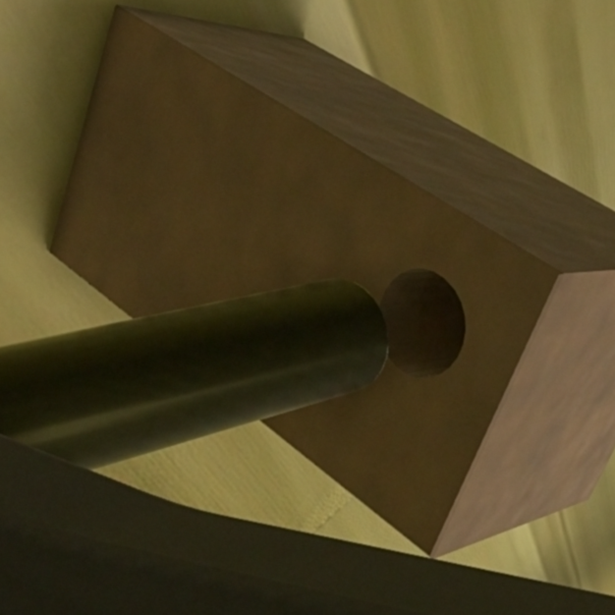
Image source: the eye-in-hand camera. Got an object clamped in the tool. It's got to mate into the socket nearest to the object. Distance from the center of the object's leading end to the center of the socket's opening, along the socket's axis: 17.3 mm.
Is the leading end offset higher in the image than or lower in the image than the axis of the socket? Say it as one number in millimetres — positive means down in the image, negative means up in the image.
0

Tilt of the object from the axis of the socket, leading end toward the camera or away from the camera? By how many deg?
away, 1°

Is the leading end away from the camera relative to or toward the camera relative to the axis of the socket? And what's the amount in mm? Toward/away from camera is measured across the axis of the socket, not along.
toward, 2 mm

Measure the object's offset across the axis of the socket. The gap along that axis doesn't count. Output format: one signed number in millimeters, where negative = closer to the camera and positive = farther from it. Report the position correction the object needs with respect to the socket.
2

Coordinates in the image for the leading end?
[345, 334]

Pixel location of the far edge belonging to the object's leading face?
[302, 339]

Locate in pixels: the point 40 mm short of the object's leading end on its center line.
[77, 409]

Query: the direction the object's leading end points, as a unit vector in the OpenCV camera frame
[0.58, -0.21, 0.79]

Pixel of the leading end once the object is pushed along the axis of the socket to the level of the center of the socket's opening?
[430, 324]
